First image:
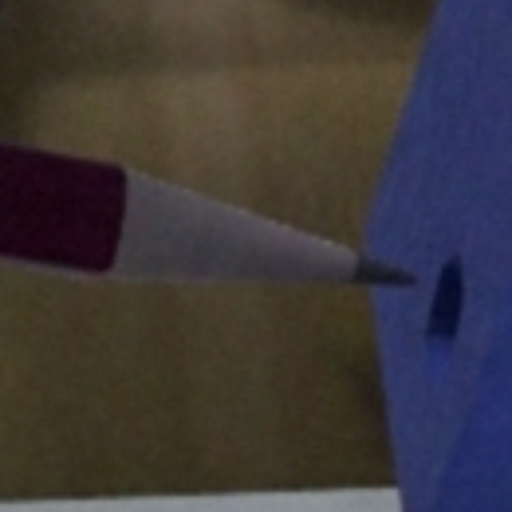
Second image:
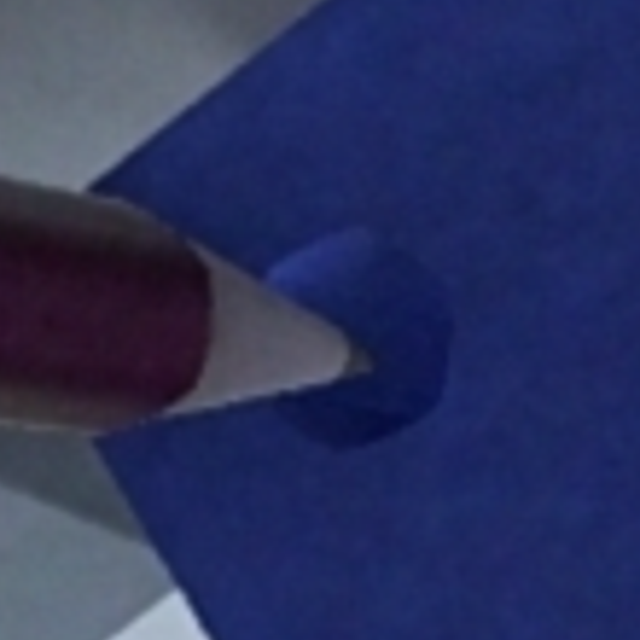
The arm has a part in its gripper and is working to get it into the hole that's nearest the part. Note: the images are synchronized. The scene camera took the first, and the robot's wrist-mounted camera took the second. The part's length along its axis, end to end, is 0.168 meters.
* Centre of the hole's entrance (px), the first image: x=444, y=318
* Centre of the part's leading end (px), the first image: x=414, y=280
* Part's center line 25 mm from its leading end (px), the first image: x=54, y=212
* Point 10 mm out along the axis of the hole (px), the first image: x=303, y=293
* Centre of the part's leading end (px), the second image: x=367, y=360
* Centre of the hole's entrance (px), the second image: x=349, y=339
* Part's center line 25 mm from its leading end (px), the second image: x=64, y=310
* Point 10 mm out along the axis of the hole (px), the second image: x=241, y=314
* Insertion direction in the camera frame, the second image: [0.63, 0.13, 0.77]
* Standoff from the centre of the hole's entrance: 2.6 mm
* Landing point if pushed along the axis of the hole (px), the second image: x=393, y=365
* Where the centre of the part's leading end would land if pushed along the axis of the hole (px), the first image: x=450, y=286
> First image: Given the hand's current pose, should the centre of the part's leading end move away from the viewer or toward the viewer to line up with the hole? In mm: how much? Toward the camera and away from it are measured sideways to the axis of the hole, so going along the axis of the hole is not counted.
Away, 0.3 mm
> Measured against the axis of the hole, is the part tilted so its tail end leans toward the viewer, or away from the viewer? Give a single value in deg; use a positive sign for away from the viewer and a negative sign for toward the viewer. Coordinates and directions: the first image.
-1
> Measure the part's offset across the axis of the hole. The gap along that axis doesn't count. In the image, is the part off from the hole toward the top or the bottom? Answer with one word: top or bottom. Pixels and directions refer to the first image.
top
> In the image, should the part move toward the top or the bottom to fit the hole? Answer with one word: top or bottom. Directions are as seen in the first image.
bottom
